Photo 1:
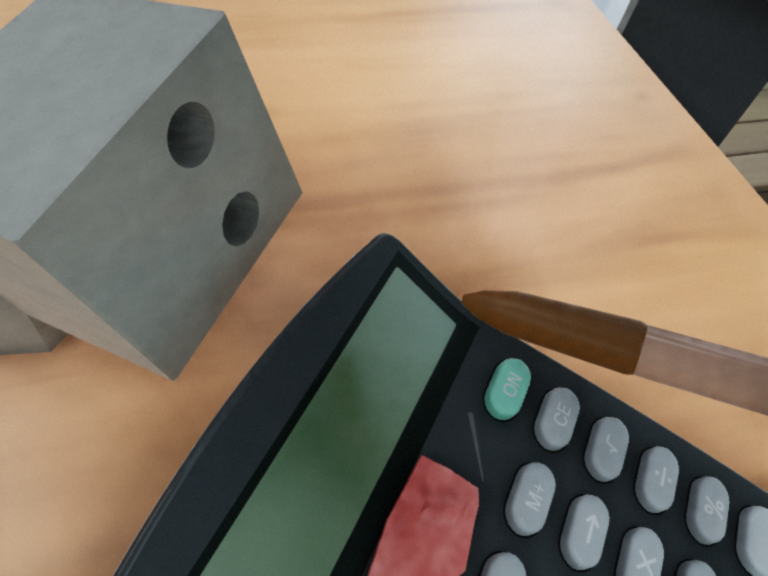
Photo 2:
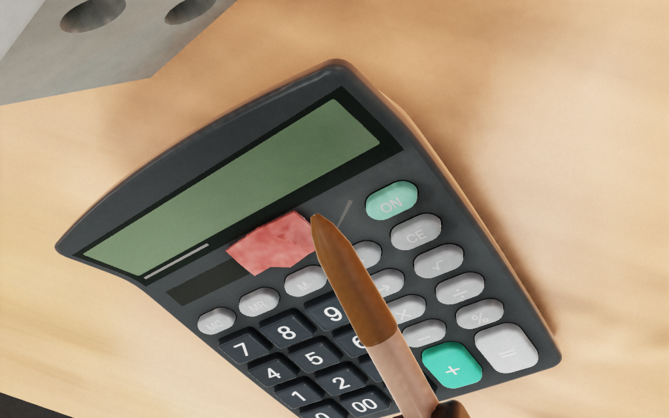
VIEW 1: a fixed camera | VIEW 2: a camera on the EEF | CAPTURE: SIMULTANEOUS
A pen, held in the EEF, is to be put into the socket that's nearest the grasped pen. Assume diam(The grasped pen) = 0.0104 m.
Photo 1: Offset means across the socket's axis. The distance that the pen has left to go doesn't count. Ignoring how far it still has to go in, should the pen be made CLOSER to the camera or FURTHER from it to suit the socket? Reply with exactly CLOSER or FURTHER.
CLOSER
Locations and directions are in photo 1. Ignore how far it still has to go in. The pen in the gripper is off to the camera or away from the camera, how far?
Away from the camera, 3.9 mm.
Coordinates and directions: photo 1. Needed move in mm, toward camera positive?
3.9 mm
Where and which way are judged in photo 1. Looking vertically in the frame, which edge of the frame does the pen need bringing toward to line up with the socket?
The top edge
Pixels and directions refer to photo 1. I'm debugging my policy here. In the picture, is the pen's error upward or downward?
Downward
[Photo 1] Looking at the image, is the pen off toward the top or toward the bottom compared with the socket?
It's off toward the bottom of the image.
